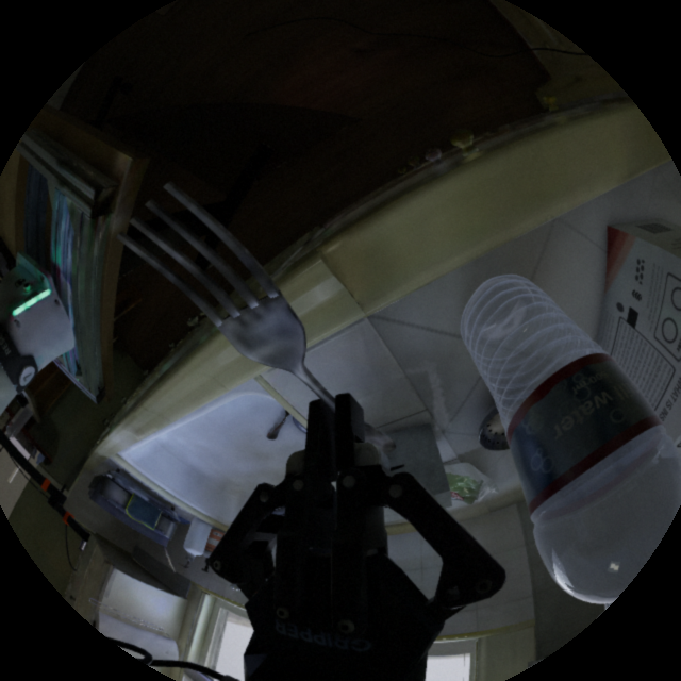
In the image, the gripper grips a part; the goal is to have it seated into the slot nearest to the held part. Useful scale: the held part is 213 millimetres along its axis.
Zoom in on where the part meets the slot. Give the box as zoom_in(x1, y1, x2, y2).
zoom_in(300, 360, 430, 490)
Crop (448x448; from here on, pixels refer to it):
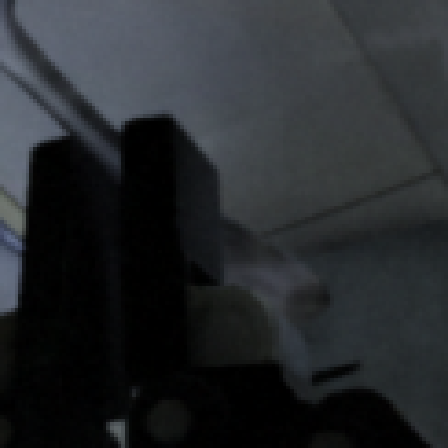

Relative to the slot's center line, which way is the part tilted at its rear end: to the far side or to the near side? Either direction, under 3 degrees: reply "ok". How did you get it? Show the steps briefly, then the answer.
Leading end at (302, 322)
50 mm back along its center line: (229, 254)
If it were straight, that would be at (239, 195)
The difference has a component of 42.7 px to the near side
At about 3.8 px/mm, that's 42.7 / 3.8 = 11.2 mm
Its rear end leans asin(11.2 / 50) = 13° that way, so its leading end points to the far side
Answer: near side

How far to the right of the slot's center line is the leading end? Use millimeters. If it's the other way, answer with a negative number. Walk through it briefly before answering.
Leading end at (302, 322), slot at (311, 379)
Gap along the axis ≈ 28.5 mm
Pushed straight in, it lands at (329, 376)
Its miss has a component of 17.2 px right
Scale that way ≈ 3.88 px/mm
Offset = 17.2 / 3.88 = 4.4 mm
Answer: 4.4
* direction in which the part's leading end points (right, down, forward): [0.42, 0.61, 0.67]
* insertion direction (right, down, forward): [0.37, 0.79, 0.48]
